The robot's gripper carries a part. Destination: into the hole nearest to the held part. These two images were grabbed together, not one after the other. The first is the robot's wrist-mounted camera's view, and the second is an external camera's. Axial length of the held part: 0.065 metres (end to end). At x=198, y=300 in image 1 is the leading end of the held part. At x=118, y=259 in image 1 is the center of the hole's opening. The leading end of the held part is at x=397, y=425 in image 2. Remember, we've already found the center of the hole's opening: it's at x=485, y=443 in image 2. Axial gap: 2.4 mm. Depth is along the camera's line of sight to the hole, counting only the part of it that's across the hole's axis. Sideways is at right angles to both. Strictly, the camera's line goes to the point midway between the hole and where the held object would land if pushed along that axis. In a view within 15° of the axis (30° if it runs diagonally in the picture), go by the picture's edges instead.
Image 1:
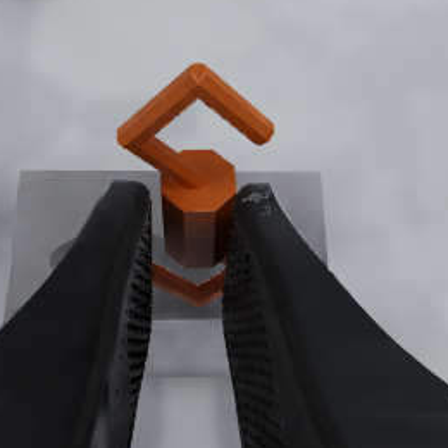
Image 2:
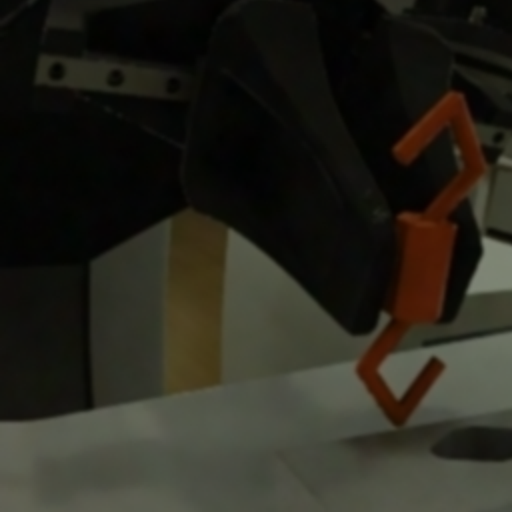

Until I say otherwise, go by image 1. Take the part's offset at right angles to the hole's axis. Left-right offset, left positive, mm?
-14.5 mm
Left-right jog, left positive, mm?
14.5 mm
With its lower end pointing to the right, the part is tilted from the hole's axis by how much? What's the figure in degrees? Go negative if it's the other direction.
-0.6
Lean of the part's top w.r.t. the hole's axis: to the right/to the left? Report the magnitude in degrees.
0.6° right
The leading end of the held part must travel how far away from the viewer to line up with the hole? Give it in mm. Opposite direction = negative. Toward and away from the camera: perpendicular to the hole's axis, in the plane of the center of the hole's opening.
+11.8
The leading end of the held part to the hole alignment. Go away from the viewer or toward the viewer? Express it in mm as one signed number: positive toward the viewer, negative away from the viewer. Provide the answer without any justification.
-11.8
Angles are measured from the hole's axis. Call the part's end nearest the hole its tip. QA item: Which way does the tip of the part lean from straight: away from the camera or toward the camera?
The tip leans 3.3° toward the camera.
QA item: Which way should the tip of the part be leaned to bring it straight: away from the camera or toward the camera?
The tip should be leaned 3.3° away from the camera.
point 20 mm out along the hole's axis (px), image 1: x=107, y=211
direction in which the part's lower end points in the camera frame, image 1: [-0.07, 0.50, 0.86]
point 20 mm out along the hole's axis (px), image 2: x=496, y=351
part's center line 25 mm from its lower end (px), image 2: x=412, y=306
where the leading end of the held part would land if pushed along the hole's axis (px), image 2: x=396, y=436
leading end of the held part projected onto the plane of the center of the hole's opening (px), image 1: x=198, y=305
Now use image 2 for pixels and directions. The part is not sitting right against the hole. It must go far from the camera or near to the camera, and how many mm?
Far from the camera, by 1.9 mm.
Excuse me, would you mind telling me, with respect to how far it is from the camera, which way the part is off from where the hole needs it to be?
Too near the camera
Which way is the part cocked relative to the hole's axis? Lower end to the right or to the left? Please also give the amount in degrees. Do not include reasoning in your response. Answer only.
1.9° left
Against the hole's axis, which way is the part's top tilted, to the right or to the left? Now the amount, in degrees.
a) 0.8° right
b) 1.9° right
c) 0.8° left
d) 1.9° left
b
